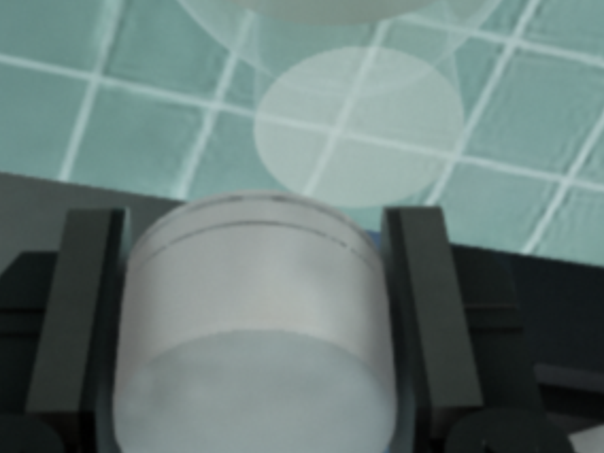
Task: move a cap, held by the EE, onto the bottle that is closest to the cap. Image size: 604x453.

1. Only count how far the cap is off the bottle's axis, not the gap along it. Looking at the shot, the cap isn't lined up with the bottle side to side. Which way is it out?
Left
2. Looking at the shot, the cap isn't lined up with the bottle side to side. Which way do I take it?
Right
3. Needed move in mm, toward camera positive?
9.0 mm
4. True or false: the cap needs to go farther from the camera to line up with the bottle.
False
